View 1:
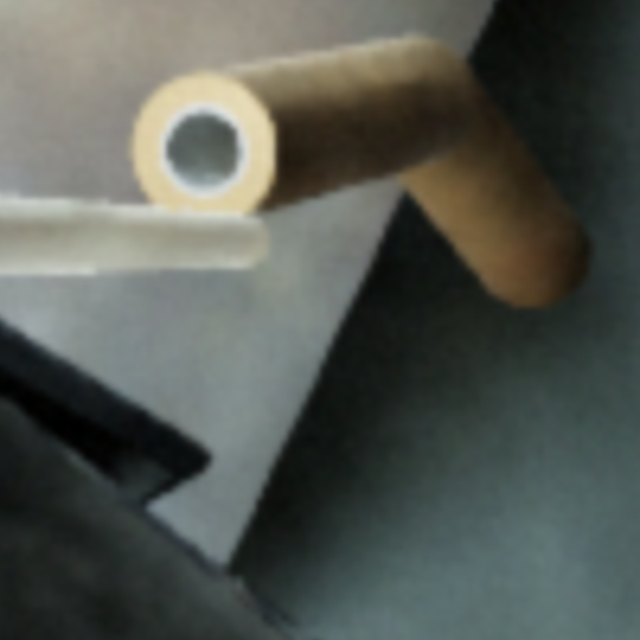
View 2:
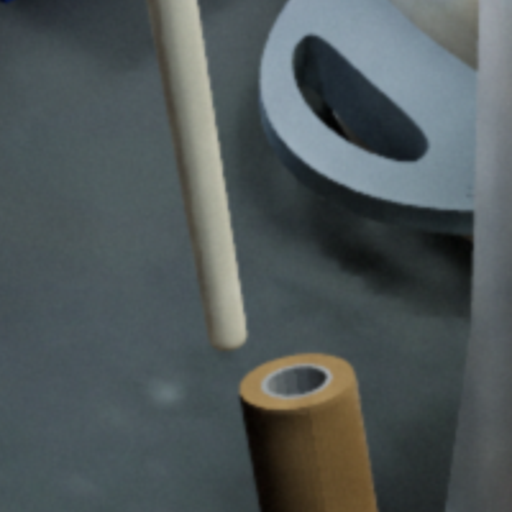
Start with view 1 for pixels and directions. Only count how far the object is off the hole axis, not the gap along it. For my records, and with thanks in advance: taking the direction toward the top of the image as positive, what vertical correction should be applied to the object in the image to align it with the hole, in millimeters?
+6.9 mm
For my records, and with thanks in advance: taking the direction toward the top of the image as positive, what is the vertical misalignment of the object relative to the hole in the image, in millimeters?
-6.9 mm
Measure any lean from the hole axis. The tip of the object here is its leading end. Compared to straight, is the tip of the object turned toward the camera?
No
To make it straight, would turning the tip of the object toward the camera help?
Yes
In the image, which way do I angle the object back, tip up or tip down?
Tip up
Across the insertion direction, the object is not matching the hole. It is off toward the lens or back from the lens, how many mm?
Toward the lens, 2.4 mm.
